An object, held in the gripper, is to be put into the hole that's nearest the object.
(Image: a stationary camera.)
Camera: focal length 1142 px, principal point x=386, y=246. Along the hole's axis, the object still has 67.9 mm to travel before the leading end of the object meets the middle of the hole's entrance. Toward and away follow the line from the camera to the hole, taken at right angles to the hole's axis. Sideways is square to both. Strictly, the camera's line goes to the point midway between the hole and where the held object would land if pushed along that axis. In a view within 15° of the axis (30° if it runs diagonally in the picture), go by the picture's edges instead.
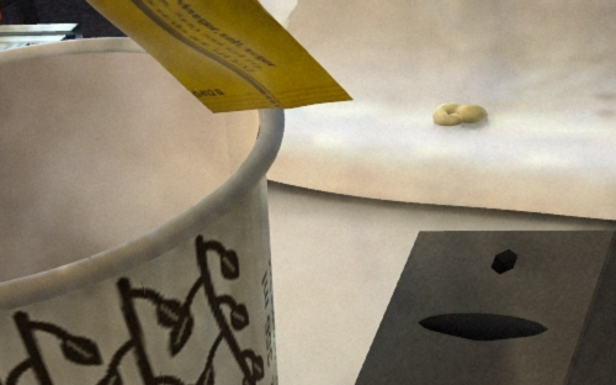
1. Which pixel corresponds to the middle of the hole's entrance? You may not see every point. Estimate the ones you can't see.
x=479, y=326

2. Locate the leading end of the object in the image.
x=279, y=108

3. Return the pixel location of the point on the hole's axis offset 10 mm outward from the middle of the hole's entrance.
x=454, y=298

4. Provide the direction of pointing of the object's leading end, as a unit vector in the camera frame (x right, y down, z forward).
[0.54, 0.50, 0.68]

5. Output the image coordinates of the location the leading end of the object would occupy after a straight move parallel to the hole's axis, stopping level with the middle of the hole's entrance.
x=486, y=339

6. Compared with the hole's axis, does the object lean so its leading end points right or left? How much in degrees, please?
Right, 3°

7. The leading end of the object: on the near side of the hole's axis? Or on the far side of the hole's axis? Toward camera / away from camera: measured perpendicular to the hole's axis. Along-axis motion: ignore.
Near side

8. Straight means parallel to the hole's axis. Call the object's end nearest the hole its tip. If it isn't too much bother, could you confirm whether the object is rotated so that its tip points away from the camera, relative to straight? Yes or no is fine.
Yes
